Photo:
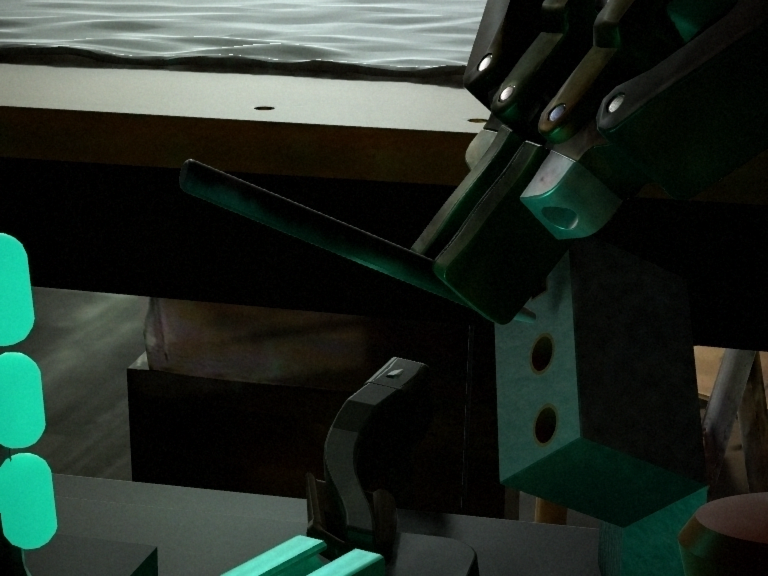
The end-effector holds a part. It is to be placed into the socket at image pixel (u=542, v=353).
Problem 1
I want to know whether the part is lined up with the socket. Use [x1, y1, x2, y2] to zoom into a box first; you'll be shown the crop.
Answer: [460, 270, 600, 410]
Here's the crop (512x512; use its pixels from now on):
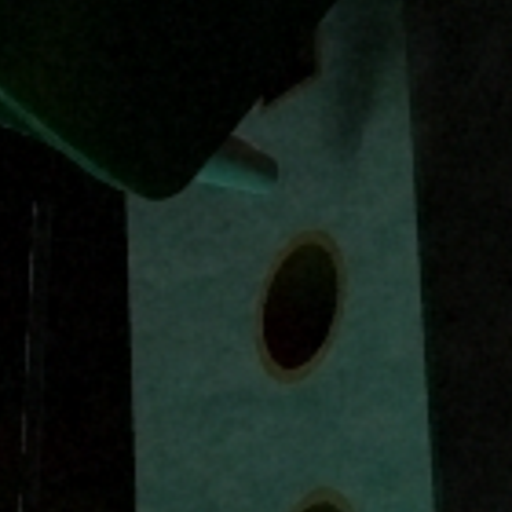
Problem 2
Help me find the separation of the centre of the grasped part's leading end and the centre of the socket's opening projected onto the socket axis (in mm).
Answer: 6.1
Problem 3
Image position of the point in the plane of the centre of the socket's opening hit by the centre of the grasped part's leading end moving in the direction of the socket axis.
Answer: (342, 206)
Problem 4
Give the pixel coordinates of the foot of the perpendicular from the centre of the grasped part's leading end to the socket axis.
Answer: (227, 276)
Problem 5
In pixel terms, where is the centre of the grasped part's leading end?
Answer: (270, 175)
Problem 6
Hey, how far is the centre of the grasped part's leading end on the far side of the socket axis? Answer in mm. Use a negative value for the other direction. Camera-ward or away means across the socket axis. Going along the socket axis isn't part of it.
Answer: -0.1
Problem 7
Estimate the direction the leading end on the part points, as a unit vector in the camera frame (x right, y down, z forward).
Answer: [0.81, 0.32, 0.49]
